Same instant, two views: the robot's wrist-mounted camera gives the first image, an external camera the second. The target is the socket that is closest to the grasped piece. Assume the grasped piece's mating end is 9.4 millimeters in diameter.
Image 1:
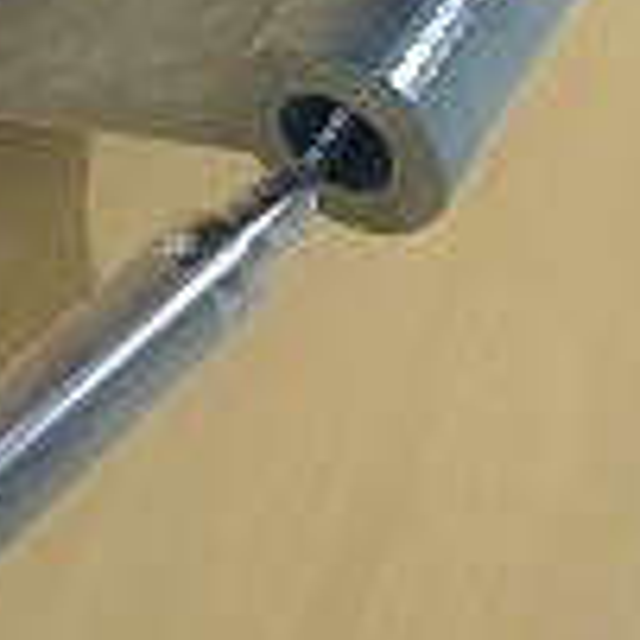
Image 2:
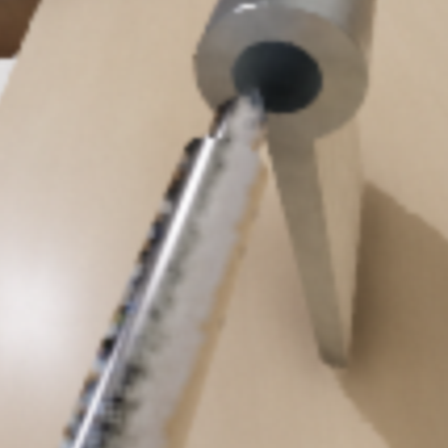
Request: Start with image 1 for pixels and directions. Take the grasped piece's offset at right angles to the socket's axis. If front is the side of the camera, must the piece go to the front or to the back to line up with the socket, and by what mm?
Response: To the back, 2.4 mm.
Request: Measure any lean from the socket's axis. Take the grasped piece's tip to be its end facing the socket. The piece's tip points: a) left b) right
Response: b
